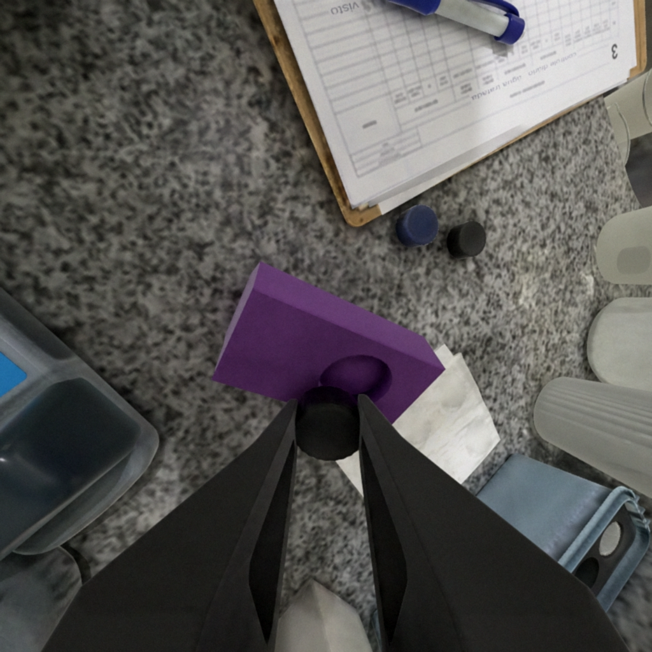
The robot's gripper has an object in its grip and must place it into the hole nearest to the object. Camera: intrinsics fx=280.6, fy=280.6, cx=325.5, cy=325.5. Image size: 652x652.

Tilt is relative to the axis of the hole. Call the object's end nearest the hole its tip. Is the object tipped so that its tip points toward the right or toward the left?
Its tip points toward the right.
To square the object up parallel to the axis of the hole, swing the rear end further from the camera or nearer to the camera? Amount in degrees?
further, 14 degrees
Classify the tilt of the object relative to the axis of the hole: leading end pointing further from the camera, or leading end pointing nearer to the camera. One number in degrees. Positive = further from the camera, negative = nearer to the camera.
14
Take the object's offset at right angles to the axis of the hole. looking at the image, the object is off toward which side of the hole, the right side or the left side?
the left side
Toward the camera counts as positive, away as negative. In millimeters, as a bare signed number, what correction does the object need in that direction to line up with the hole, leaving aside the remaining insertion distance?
5.5
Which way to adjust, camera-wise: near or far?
Near.
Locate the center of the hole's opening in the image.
[355, 383]
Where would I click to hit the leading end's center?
[327, 412]
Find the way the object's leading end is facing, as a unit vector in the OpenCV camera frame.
[0.00, -0.34, 0.94]
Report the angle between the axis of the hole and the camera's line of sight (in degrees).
46 degrees
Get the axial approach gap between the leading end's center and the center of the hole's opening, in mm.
7.7 mm
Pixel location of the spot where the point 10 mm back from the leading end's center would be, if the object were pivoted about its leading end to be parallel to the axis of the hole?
[330, 433]
